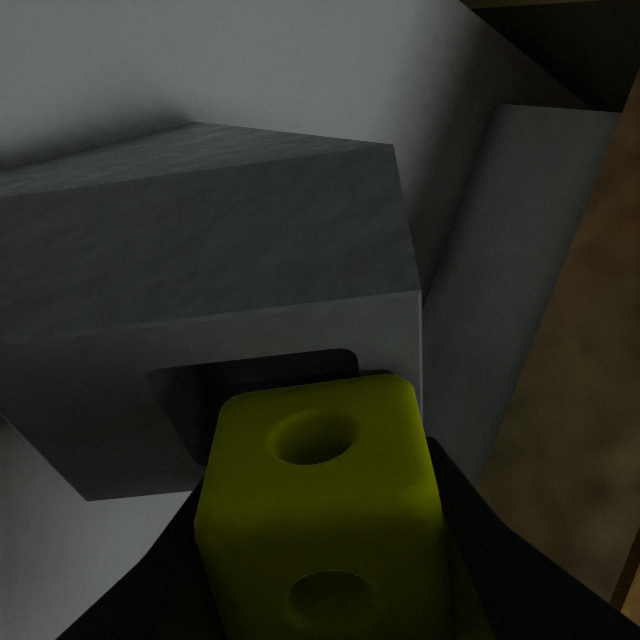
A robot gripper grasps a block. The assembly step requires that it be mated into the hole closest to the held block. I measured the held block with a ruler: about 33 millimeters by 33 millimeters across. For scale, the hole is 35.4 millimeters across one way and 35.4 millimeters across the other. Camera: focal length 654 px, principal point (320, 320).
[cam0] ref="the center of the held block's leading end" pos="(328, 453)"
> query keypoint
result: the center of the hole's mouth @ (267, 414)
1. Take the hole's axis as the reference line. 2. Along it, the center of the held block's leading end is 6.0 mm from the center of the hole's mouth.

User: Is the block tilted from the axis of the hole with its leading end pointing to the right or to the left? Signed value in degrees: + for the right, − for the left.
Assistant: +3
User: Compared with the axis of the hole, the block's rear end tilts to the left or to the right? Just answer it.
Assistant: left
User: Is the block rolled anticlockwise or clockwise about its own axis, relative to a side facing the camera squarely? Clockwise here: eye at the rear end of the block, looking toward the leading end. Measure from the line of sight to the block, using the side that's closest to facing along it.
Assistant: anticlockwise
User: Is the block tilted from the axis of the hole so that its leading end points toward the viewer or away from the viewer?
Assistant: away
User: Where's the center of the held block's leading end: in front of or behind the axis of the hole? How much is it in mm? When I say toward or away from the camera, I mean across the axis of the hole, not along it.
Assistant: behind, 4 mm
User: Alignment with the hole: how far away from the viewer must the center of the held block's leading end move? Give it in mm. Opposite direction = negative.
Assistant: -4
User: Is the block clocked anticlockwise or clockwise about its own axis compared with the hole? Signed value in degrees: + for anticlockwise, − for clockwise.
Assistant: +1
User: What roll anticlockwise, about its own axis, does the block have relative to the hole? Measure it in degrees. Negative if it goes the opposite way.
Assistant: +1
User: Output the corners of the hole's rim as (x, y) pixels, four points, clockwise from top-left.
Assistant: (139, 370), (355, 346), (370, 450), (198, 468)
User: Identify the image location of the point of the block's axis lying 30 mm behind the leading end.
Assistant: (330, 587)
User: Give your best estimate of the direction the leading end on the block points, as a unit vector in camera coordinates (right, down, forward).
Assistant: [0.00, -0.45, 0.89]
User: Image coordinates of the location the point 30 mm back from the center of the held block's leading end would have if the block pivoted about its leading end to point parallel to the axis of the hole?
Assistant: (338, 630)
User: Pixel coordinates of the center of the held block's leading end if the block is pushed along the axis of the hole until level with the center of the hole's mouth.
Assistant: (326, 424)
